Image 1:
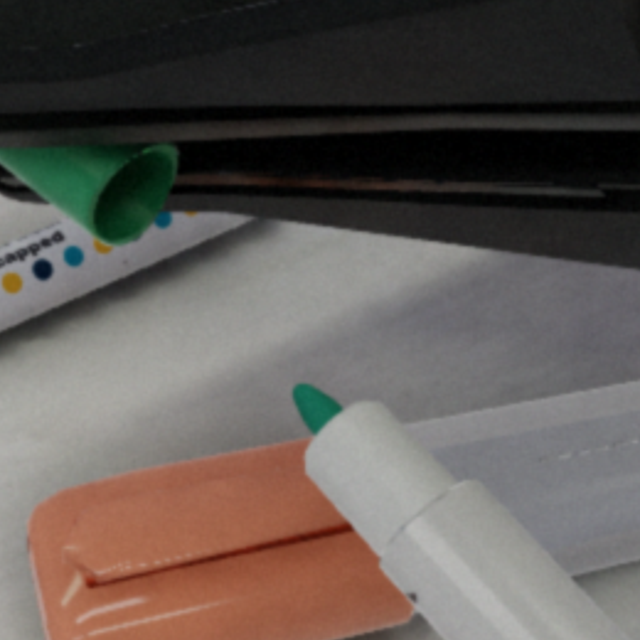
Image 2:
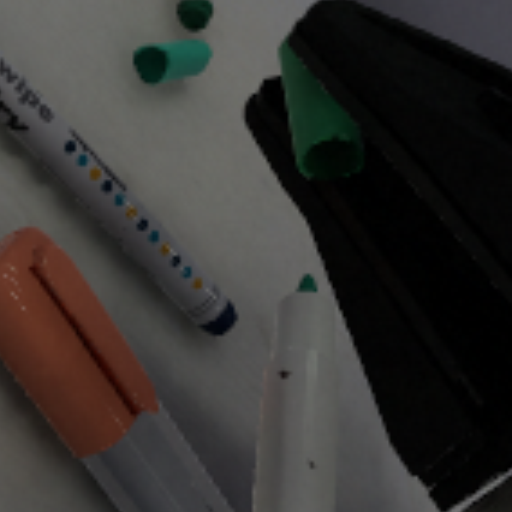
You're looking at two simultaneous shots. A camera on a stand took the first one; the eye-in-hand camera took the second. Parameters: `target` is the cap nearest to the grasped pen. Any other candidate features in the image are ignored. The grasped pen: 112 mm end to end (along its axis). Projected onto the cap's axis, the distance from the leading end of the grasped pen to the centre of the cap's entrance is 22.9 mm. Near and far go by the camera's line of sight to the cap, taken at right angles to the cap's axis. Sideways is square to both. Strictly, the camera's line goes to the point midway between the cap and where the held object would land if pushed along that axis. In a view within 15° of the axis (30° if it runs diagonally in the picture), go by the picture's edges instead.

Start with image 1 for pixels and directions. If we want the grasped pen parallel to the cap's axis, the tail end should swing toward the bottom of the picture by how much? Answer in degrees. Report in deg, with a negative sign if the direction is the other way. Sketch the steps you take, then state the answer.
Leading end at x=295, y=385
20 mm back along its center line: x=438, y=541
If it were straight, that would be at x=456, y=512
The difference has a component of 33.9 px toward the bottom of the picture
At about 11.33 px/mm, that's 33.9 / 11.33 = 3.0 mm
Its tail end leans asin(3.0 / 20) = 9° that way, so its leading end points toward the top of the picture
Final answer: -9
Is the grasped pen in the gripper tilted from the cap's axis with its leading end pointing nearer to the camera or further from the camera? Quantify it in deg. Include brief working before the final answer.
If it were straight, the grasped pen would be seen about 65° from end-on
It's seen about 70° from end-on
Its tail end leans 70 - 65 = 5° further from the camera, so its leading end points nearer to the camera
Final answer: Nearer, 5°
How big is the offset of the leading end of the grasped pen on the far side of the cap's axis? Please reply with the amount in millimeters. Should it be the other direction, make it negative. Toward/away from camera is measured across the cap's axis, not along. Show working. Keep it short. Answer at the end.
Image 1: leading end at x=295, y=385, cap at x=134, y=195
Image 2: leading end at x=308, y=275, cap at x=332, y=158
Let g be the gap along the axis, d the offset away from image 1's camera, and s the offset downward in image 1
s ≈ 4.7 mm
In image 1 it looks 22.5 mm out along the axis: 0.84 g + 0.54 d - 0.01 s = 22.5
In image 2 it looks -7.4 mm across the axis (right is positive): -0.61 d - 0.79 s = -7.4
Solving: g = 23.0 mm, d = 6.0 mm
Final answer: 6.0
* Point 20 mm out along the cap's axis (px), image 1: x=282, y=310
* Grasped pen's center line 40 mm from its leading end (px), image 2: x=294, y=495
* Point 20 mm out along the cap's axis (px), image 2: x=349, y=246
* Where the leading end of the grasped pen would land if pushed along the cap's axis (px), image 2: x=291, y=173
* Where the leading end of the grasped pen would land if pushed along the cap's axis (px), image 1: x=129, y=254
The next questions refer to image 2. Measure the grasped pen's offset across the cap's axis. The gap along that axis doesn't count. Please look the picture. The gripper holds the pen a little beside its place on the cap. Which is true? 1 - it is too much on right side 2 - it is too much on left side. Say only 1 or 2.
2
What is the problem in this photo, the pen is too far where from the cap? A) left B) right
A
